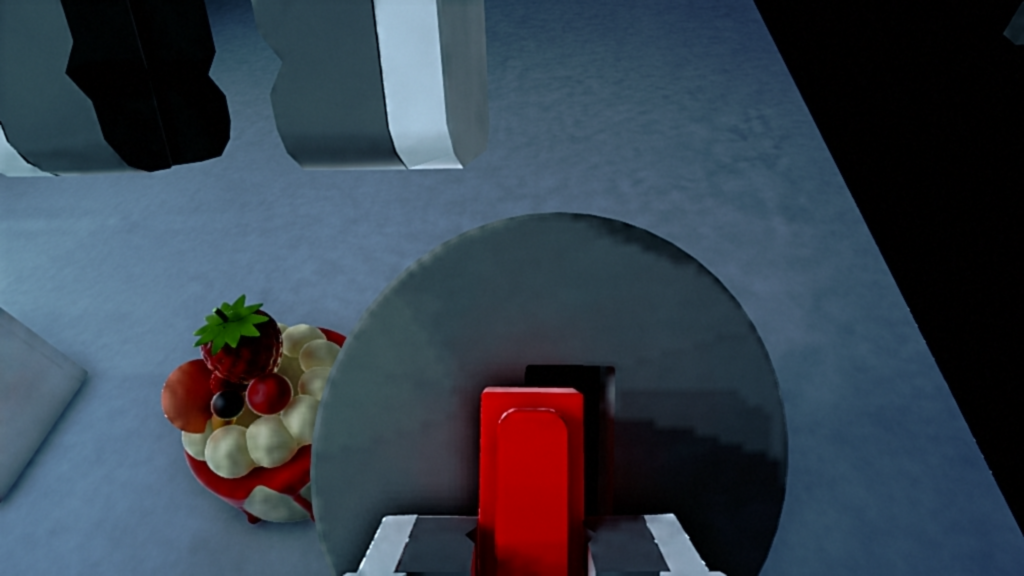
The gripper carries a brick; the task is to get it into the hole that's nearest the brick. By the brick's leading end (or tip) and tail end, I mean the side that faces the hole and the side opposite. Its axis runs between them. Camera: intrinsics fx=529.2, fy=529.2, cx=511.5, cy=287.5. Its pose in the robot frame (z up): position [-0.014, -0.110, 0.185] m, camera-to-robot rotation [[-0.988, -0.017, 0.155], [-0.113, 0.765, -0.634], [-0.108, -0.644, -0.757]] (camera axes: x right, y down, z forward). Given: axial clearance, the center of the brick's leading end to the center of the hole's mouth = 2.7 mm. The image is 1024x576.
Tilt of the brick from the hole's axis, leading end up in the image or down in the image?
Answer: Down

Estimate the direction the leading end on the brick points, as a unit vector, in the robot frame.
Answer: [0.15, -0.53, -0.83]

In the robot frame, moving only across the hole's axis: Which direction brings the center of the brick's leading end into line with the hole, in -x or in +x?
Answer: -x

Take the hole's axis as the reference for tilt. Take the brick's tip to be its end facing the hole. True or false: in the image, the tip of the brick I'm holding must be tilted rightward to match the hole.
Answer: False

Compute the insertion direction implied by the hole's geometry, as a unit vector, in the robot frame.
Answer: [0.32, -0.56, -0.76]

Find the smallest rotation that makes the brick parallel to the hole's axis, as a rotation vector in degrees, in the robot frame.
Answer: [-4, -9, 5]

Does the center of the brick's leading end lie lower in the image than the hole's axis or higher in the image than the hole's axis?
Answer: Lower

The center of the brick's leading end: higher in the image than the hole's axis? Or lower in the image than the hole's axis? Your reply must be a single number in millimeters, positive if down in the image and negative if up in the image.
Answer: +3

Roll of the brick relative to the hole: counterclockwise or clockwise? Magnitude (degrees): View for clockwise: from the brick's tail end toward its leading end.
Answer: 1° counterclockwise

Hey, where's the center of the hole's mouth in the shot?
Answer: [568, 456]

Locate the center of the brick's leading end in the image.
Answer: [529, 481]

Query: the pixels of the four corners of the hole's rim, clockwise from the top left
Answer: [525, 364], [615, 366], [611, 547], [520, 551]

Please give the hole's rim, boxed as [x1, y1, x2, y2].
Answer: [520, 364, 615, 551]

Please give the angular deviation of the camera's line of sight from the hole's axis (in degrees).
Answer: 21

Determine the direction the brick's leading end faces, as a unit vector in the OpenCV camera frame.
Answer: [0.00, 0.13, 0.99]
